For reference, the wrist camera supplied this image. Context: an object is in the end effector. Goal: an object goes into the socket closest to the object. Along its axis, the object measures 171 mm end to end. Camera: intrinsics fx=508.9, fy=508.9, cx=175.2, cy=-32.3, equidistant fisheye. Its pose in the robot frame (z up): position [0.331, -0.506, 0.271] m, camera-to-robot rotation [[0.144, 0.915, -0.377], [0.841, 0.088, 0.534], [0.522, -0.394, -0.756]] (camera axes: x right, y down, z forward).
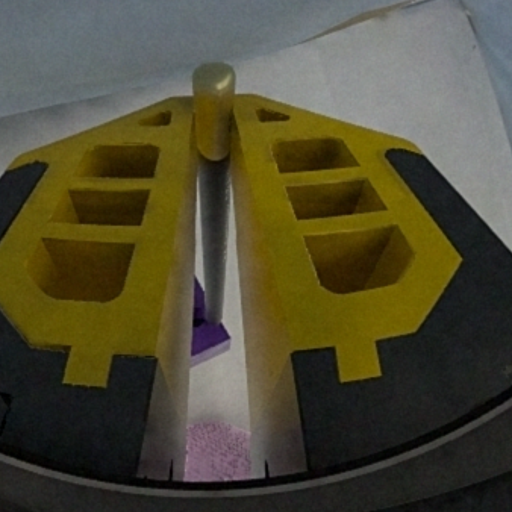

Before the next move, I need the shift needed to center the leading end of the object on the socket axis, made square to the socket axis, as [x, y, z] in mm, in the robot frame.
[-2.6, -6.1, -5.5]
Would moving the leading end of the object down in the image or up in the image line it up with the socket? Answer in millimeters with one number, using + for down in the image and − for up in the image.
-2
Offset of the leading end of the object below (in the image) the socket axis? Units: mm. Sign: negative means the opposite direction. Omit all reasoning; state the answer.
2
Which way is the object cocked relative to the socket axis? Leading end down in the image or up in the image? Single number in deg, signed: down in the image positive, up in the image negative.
1.4
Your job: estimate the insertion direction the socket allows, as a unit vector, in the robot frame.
[0.48, 0.46, -0.74]
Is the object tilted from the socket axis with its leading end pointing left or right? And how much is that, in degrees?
left, 0.6°
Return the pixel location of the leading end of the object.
(214, 318)
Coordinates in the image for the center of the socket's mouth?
(195, 316)
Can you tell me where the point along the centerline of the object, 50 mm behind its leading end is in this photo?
(214, 288)
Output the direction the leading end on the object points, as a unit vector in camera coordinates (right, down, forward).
[0.06, 0.79, 0.61]
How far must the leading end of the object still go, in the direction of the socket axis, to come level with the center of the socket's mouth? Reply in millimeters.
Hard to tell when looking along the axis: about 1 to 26 mm. A look from the side would help.
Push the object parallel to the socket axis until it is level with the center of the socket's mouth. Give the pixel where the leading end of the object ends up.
(214, 319)
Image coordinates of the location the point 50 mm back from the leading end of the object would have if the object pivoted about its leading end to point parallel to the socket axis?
(213, 291)
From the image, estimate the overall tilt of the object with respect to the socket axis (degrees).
1.5°
